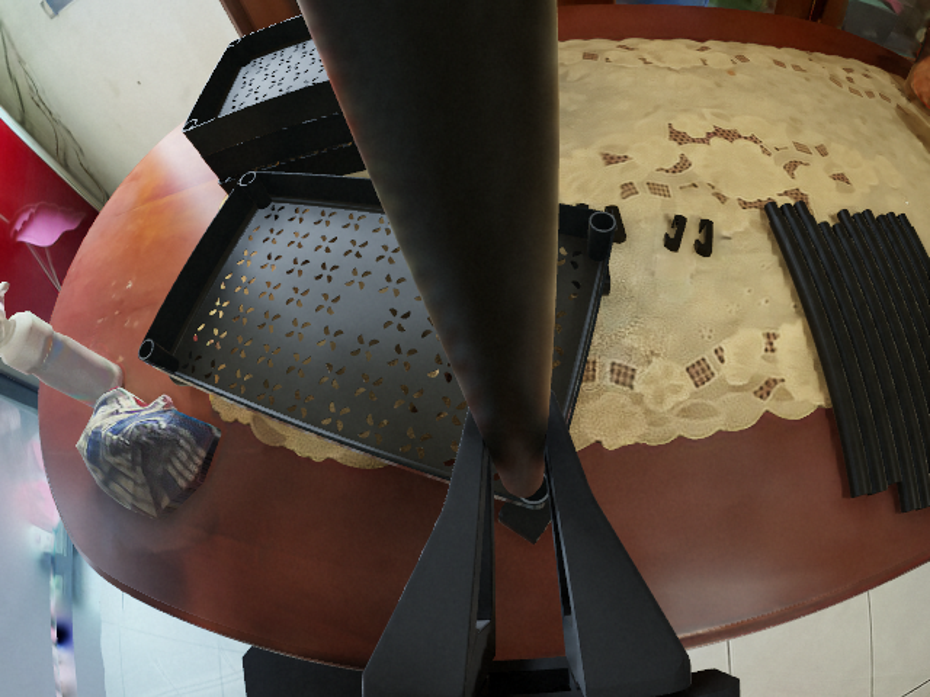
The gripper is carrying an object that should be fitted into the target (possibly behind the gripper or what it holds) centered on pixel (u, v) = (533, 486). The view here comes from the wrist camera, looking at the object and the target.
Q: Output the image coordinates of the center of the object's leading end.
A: x=523, y=482

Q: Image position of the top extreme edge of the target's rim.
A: x=533, y=473

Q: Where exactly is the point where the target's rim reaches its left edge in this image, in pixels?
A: x=519, y=487

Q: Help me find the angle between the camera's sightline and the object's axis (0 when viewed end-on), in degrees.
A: 9

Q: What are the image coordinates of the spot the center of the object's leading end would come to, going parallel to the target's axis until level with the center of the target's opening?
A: x=525, y=491

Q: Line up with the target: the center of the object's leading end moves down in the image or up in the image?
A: up

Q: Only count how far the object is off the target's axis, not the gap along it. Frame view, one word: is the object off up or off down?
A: down

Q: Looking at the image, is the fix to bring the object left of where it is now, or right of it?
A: The fix is to bring it right.

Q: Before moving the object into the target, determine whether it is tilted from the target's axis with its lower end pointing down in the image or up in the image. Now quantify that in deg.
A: 0°
